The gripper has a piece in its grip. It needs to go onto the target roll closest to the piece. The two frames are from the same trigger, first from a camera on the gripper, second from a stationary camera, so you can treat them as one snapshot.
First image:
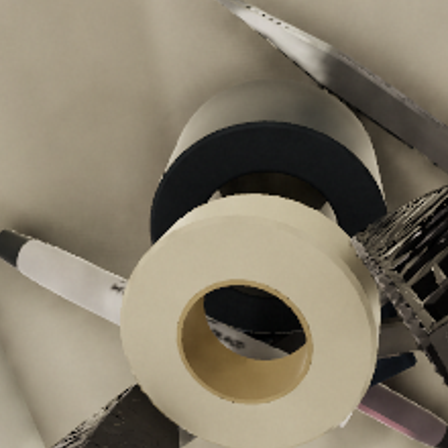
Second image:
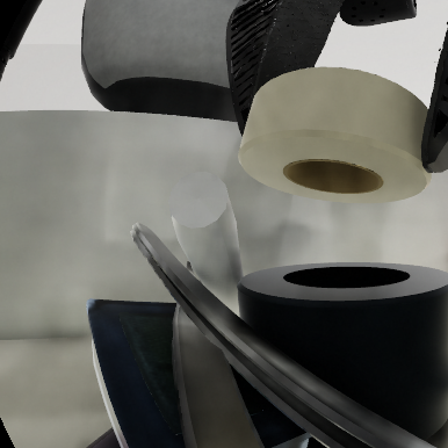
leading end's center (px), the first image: (259, 308)
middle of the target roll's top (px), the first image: (268, 237)
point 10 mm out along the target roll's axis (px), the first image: (265, 260)
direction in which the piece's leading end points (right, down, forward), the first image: [0.19, -0.28, 0.94]
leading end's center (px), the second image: (332, 179)
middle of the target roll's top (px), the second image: (346, 275)
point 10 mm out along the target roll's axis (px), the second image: (345, 234)
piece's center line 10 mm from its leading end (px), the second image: (338, 142)
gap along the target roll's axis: 23.5 mm
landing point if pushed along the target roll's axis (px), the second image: (333, 275)
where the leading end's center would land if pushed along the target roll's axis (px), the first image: (266, 251)
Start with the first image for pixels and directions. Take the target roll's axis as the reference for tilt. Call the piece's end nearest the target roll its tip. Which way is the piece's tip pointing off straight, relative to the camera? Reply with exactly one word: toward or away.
away
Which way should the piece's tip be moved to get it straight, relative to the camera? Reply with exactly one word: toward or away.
toward
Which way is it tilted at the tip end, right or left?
right
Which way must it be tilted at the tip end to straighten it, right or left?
left
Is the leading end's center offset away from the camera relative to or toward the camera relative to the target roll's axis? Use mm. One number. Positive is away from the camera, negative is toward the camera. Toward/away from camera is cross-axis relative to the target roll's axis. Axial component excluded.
3.5
